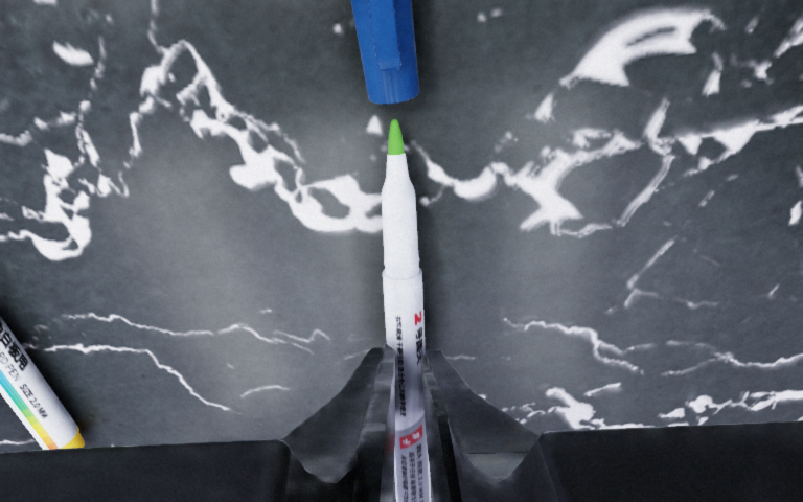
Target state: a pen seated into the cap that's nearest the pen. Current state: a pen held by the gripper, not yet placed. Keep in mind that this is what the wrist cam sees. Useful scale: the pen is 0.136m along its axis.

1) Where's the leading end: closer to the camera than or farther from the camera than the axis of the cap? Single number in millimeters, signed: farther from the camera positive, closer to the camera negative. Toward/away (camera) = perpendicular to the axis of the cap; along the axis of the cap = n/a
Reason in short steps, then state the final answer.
Leading end at (394, 119), cap at (394, 95)
Gap along the axis ≈ 6.2 mm
Pushed straight in, it lands at (390, 91)
Its miss has a component of 4.9 px farther from the camera
Scale that way ≈ 1.37 px/mm
Offset = 4.9 / 1.37 = 3.6 mm
So: +3.6
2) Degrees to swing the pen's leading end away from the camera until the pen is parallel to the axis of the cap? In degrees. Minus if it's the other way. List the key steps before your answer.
Leading end at (394, 119)
50 mm back along its center line: (404, 317)
If it were straight, that would be at (419, 296)
The difference has a component of 21.2 px closer to the camera
At about 2.38 px/mm, that's 21.2 / 2.38 = 8.9 mm
Its tail end leans asin(8.9 / 50) = 10° that way, so its leading end points farther from the camera
So: -10
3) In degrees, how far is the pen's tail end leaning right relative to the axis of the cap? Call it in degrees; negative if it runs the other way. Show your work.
Leading end at (394, 119)
50 mm back along its center line: (404, 317)
If it were straight, that would be at (419, 296)
The difference has a component of 16.8 px left
At about 3.79 px/mm, that's 16.8 / 3.79 = 4.4 mm
Its tail end leans asin(4.4 / 50) = 5° that way, so its leading end points right
So: -5
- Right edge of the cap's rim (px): (416, 92)
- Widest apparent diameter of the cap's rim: 44 px
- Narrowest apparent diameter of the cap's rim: 13 px
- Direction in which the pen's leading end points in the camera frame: [-0.05, -0.92, -0.38]
